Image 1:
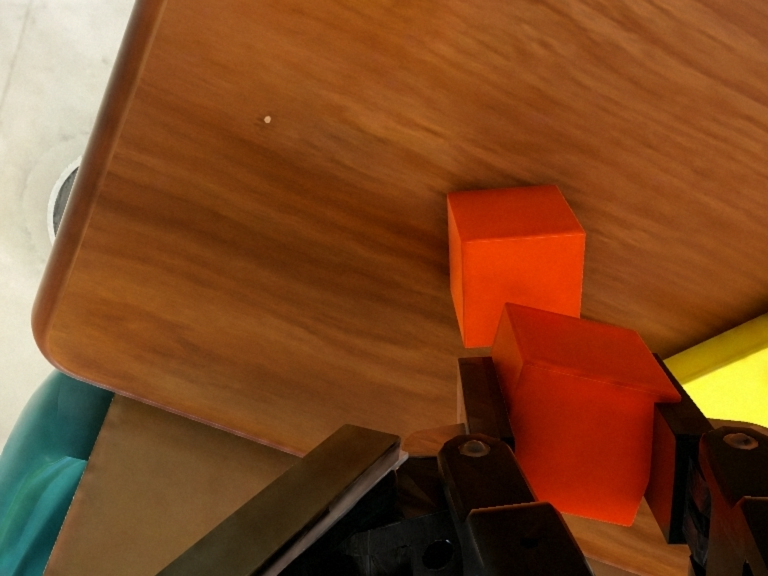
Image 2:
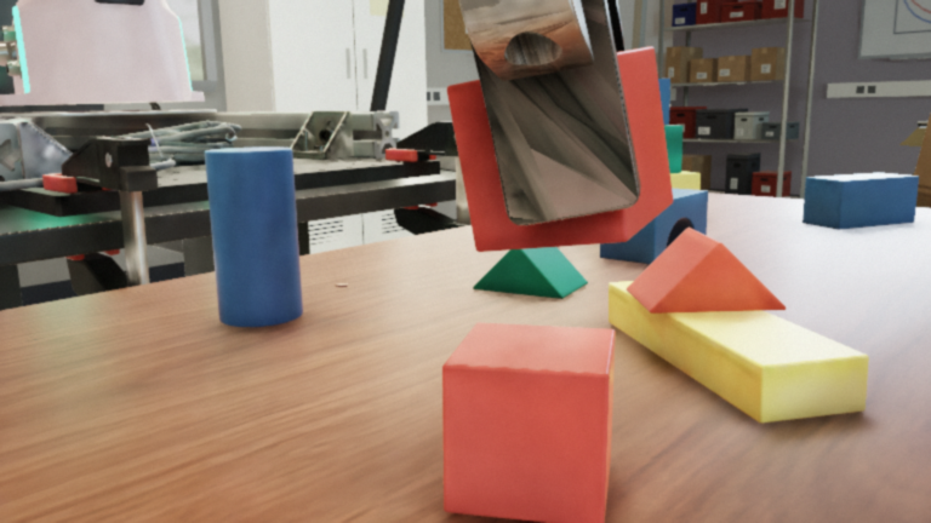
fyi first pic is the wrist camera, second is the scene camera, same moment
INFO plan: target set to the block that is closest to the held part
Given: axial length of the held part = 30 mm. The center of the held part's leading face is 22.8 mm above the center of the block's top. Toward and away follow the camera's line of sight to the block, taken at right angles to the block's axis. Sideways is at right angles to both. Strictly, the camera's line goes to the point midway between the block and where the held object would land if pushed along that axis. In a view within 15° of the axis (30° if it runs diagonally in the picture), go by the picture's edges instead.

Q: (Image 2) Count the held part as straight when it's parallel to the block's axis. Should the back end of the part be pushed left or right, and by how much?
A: Right, 10°
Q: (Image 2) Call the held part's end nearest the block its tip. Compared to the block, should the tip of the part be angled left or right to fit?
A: Left.
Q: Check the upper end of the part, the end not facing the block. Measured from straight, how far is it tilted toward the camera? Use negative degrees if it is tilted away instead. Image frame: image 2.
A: 2°
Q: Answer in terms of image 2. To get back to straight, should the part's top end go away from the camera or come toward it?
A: Away
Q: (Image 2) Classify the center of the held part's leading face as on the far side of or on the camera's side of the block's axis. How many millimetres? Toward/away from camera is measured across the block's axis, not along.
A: far side, 1.2 mm
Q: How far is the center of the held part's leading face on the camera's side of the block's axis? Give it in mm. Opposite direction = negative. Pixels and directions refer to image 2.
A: -1.2
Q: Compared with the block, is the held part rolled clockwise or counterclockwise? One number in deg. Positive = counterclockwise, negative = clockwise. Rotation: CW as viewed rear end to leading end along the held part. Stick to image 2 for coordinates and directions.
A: -17
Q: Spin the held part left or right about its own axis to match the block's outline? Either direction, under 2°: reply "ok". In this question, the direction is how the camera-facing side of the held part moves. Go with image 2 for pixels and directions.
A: right
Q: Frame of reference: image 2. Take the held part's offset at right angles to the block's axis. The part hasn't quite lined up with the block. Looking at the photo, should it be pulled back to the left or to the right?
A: It should be pulled back to the left.
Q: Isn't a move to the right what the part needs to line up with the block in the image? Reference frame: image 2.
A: No
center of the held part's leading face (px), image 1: [551, 374]
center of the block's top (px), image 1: [522, 292]
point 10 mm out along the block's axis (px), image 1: [531, 314]
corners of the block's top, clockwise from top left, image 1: [461, 241], [586, 231], [580, 340], [463, 349]
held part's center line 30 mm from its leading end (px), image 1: [579, 447]
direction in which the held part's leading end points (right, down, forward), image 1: [0.03, -0.34, 0.94]
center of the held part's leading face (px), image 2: [578, 227]
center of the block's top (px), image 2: [534, 345]
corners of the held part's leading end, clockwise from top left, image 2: [475, 253], [540, 215], [674, 203], [627, 242]
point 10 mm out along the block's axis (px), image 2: [534, 294]
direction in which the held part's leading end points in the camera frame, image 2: [0.19, 0.96, 0.21]
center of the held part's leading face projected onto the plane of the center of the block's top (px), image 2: [576, 343]
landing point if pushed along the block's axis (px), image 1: [530, 320]
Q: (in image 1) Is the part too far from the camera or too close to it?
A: Too far from the camera, by 8.2 mm.
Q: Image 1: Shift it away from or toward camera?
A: Toward
